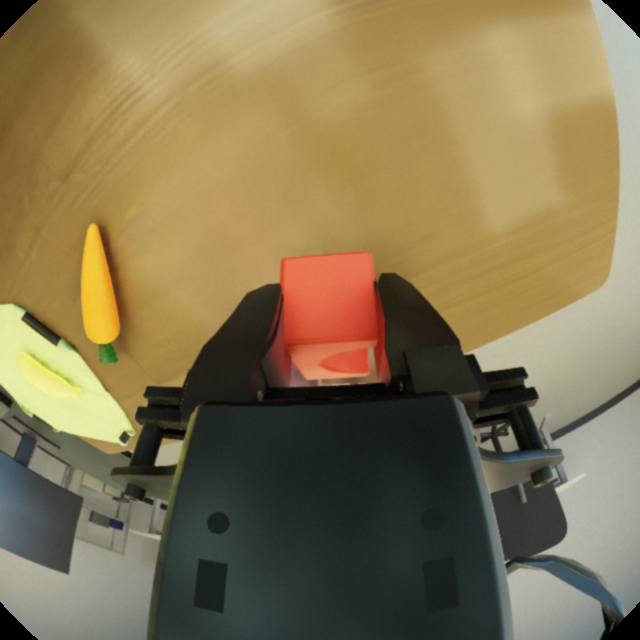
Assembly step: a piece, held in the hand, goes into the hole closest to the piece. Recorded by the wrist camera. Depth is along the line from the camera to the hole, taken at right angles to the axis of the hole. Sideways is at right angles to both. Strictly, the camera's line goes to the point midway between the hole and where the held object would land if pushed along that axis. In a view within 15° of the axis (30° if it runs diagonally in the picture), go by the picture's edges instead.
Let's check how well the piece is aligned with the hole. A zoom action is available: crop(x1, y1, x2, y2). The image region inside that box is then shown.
crop(250, 270, 420, 440)
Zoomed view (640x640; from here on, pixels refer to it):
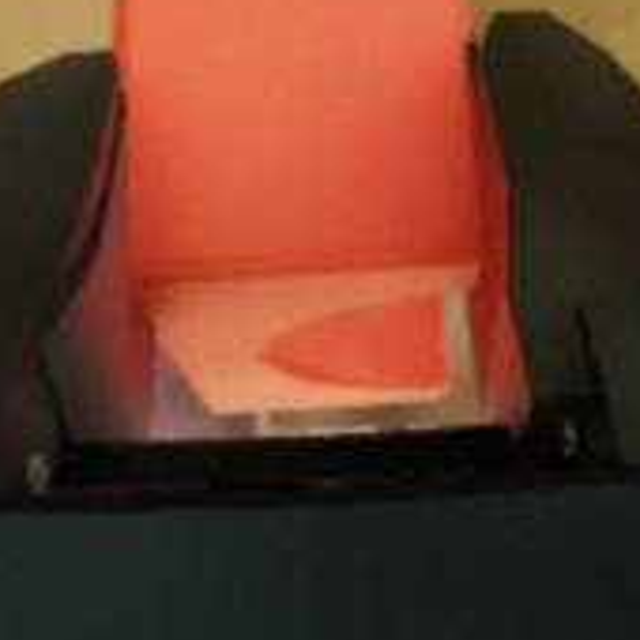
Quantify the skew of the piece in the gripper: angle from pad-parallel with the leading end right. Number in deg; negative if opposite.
2
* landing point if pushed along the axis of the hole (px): (314, 313)
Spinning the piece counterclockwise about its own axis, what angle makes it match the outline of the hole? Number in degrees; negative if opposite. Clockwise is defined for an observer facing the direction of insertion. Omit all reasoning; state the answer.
-1
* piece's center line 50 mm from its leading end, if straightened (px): (377, 108)
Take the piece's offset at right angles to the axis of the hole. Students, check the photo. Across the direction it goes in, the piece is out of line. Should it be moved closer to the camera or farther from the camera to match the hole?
Farther
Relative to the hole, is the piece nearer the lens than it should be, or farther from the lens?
Nearer
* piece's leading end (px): (320, 294)
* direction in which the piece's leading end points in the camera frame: [0.10, 0.36, 0.93]
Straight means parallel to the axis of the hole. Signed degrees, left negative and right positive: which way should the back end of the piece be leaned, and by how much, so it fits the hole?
+7°
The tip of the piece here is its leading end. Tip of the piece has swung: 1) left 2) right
2
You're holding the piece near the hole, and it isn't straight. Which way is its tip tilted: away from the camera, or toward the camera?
away
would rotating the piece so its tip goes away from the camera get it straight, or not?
no
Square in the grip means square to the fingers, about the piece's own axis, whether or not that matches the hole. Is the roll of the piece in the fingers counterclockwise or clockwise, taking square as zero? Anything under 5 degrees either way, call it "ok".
ok
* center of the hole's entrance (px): (391, 304)
